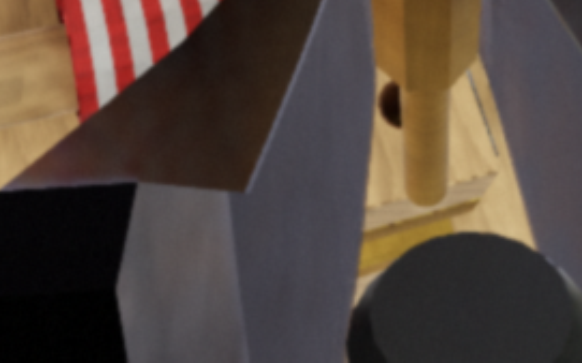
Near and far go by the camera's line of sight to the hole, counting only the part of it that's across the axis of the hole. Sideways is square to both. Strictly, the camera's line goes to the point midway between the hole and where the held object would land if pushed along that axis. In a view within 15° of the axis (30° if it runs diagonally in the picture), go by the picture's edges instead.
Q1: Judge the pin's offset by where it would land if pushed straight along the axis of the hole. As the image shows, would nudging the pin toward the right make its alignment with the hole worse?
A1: Yes
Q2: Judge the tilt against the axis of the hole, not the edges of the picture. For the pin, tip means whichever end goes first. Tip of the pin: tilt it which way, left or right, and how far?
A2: 11° to the left
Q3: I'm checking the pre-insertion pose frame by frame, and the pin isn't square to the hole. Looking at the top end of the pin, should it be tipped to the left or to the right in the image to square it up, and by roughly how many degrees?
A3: To the right, about 11°
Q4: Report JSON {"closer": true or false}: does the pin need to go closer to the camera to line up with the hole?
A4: {"closer": false}
